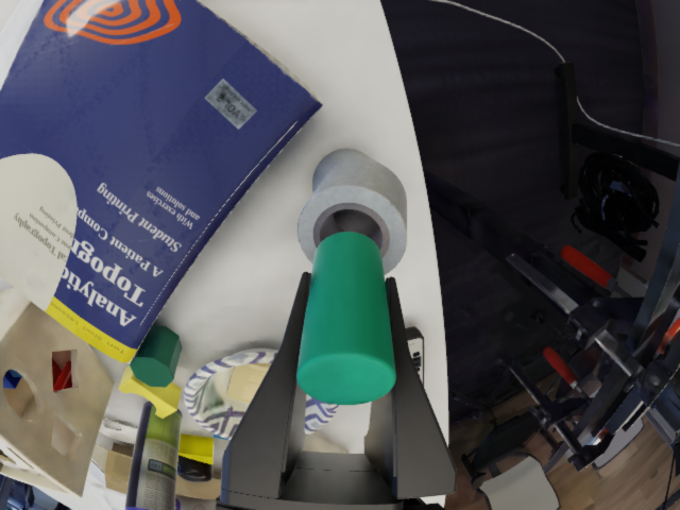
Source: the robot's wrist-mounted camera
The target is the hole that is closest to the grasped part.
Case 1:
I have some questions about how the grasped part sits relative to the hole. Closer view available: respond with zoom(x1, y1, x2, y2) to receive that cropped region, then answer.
zoom(240, 160, 520, 440)
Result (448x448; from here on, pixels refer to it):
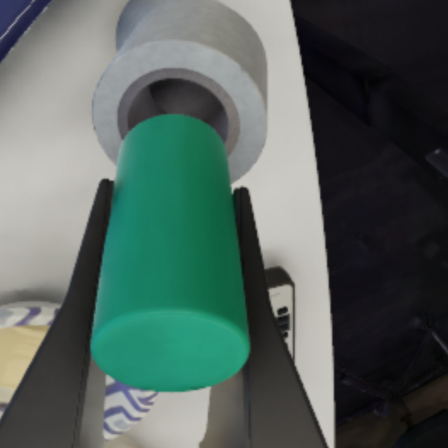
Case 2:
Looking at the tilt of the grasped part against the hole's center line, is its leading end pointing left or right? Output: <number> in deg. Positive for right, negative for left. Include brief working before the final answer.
Leading end at (172, 158)
50 mm back along its center line: (171, 309)
If it were straight, that would be at (130, 302)
The difference has a component of 41.8 px right
At about 5.16 px/mm, that's 41.8 / 5.16 = 8.1 mm
Its rear end leans asin(8.1 / 50) = 9° that way, so its leading end points left
Answer: -9
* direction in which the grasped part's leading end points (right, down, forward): [0.02, -0.57, 0.82]
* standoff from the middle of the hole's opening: 18.0 mm
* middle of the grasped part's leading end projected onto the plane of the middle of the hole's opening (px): (182, 125)
